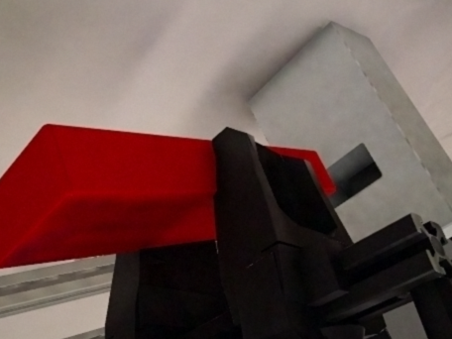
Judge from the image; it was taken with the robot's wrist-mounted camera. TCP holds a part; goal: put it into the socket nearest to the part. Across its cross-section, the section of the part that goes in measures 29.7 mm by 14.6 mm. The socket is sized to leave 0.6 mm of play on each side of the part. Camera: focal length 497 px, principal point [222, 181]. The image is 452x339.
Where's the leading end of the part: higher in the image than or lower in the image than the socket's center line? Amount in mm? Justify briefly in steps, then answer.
Leading end at [292, 193], socket at [342, 180]
Gap along the axis ≈ 46.0 mm
Pushed straight in, it lands at [363, 193]
Its miss has a component of 12.7 px toward the bottom of the picture
Scale that way ≈ 2.55 px/mm
Offset = 12.7 / 2.55 = 5.0 mm
Final answer: lower, 5.0 mm
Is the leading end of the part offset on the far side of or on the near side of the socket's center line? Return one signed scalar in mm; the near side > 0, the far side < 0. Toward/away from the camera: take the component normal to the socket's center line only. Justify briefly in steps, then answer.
Leading end at [292, 193], socket at [342, 180]
Gap along the axis ≈ 46.0 mm
Pushed straight in, it lands at [363, 193]
Its miss has a component of 21.1 px to the near side
Scale that way ≈ 2.3 px/mm
Offset = 21.1 / 2.3 = 9.2 mm
Final answer: 9.2
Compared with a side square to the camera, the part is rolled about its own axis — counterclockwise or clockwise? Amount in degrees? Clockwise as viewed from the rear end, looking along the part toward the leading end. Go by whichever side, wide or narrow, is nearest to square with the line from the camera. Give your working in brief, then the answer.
Across its leading end, its midline runs from [283, 174] to [302, 213]
Square to the camera, that would run from [292, 171] to [293, 216]
So it's rolled about 29° counterclockwise
Final answer: counterclockwise, 29°
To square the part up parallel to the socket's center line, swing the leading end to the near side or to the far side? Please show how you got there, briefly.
If it were straight, the part would be seen about 36° from end-on
It's seen about 32° from end-on
Its rear end leans 36 - 32 = 4° to the near side, so its leading end points to the far side
Final answer: near side
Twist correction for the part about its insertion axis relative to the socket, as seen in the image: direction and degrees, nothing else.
counterclockwise 2°
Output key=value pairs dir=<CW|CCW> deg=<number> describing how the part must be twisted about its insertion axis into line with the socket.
dir=CCW deg=2
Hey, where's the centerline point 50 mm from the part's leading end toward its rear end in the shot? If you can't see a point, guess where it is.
[182, 194]
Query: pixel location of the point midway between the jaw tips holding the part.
[206, 183]
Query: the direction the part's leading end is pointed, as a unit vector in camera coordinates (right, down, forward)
[0.64, 0.01, 0.77]
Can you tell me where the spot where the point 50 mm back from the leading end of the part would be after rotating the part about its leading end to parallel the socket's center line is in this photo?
[173, 194]
